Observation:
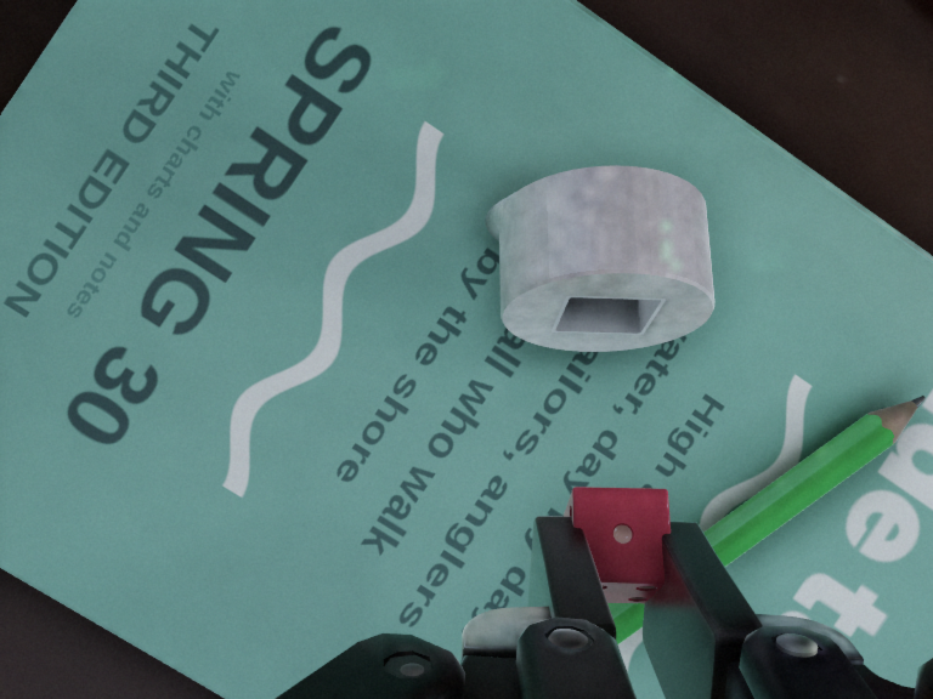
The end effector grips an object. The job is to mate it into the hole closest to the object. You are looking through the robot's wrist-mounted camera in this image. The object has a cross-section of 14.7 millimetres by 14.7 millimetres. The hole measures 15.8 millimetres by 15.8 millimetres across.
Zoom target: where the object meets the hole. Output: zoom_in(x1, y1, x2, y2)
zoom_in(390, 140, 880, 630)
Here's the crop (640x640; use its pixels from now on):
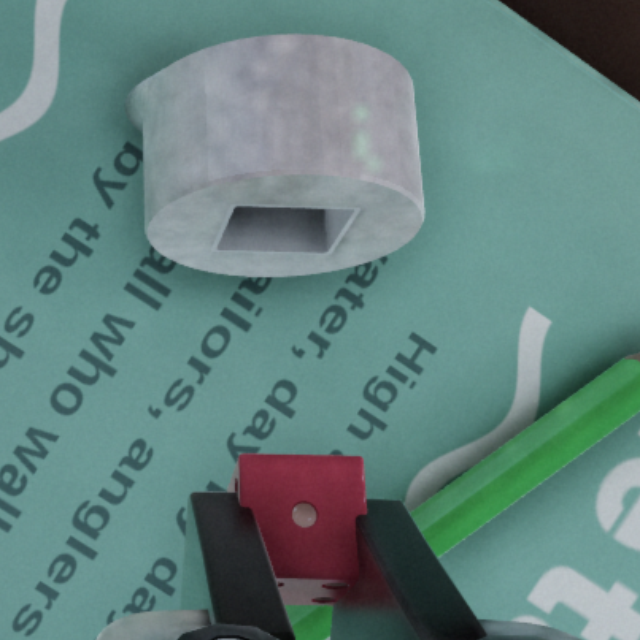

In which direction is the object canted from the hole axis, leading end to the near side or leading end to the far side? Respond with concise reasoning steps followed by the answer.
Leading end at (292, 472)
10 mm back along its center line: (296, 552)
If it were straight, that would be at (296, 554)
The difference has a component of 1.2 px to the near side
At about 1.26 px/mm, that's 1.2 / 1.26 = 1.0 mm
Its back end leans asin(1.0 / 10) = 6° that way, so its leading end points to the far side
So: far side

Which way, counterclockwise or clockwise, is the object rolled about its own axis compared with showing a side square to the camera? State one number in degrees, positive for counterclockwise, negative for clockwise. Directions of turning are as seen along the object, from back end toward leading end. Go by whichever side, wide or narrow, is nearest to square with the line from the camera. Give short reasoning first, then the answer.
Across its leading end, its midline runs from (232, 470) to (352, 473)
Square to the camera, that would run from (231, 473) to (353, 470)
So it's rolled about 9° clockwise
So: -9

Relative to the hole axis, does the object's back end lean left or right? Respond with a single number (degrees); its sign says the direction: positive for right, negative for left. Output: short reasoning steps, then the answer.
Leading end at (292, 472)
10 mm back along its center line: (296, 552)
If it were straight, that would be at (296, 554)
The difference has a component of 0.3 px left
At about 8.44 px/mm, that's 0.3 / 8.44 = 0.0 mm
Its back end leans asin(0.0 / 10) = 0° that way
So: 0

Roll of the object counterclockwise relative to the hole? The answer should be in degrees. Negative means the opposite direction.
3

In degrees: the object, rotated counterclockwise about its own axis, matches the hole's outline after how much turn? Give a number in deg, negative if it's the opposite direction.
-3

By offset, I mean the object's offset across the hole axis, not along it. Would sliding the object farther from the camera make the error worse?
No

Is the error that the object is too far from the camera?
No

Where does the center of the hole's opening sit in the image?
(283, 230)

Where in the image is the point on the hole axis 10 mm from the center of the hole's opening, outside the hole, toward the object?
(286, 300)

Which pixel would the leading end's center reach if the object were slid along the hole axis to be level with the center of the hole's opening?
(279, 215)
